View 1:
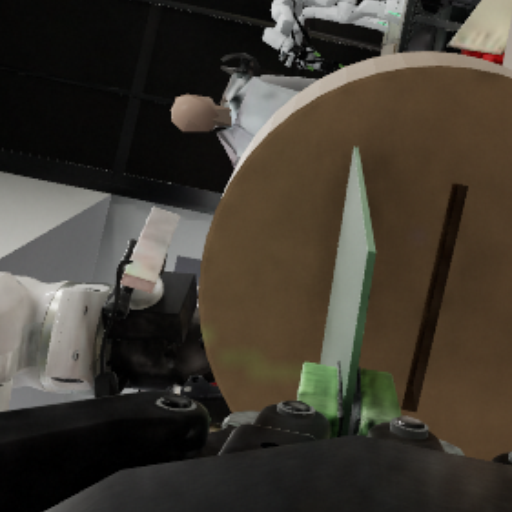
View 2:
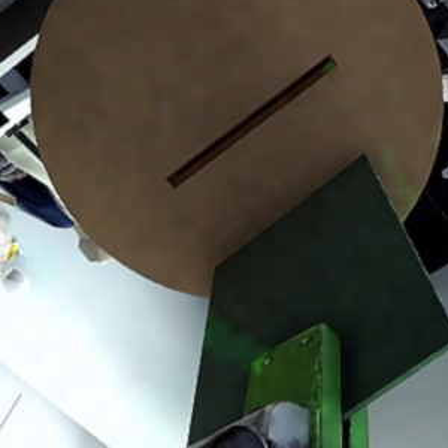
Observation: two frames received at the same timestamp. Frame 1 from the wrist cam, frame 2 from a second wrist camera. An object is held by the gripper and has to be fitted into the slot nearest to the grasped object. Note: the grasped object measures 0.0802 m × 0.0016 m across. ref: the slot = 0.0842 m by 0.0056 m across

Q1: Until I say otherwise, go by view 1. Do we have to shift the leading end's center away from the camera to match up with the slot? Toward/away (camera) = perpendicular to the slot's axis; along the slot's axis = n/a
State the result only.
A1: Yes
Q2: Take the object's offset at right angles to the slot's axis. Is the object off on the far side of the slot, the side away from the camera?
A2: No
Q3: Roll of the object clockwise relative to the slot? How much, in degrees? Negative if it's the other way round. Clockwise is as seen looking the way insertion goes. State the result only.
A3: -3
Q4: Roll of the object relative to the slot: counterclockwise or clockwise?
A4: Counterclockwise
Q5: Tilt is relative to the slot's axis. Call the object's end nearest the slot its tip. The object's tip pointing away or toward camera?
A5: away
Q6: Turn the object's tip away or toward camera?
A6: toward
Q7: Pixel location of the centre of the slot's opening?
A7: [434, 299]
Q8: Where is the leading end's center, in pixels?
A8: [337, 266]
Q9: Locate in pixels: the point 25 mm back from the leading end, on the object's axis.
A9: [337, 291]
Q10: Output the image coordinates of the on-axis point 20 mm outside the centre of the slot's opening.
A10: [441, 326]
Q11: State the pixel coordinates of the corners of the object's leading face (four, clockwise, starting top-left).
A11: [353, 146], [358, 147], [321, 385], [316, 384]
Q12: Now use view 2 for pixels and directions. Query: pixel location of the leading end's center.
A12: [288, 213]
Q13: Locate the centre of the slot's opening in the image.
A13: [251, 122]
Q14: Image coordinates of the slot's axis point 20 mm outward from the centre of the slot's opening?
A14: [253, 133]
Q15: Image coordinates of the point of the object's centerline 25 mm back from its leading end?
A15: [291, 240]
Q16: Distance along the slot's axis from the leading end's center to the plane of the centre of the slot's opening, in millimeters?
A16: 12 mm
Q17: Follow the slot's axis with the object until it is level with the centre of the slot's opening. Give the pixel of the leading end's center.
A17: [285, 203]
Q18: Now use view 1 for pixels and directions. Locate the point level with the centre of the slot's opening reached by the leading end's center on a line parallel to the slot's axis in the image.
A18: [337, 251]
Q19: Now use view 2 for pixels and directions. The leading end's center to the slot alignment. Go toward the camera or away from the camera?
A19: Toward
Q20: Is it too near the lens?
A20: No
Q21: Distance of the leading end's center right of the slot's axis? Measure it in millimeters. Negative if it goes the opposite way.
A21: 5
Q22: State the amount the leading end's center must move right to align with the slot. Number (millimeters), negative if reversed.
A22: -5
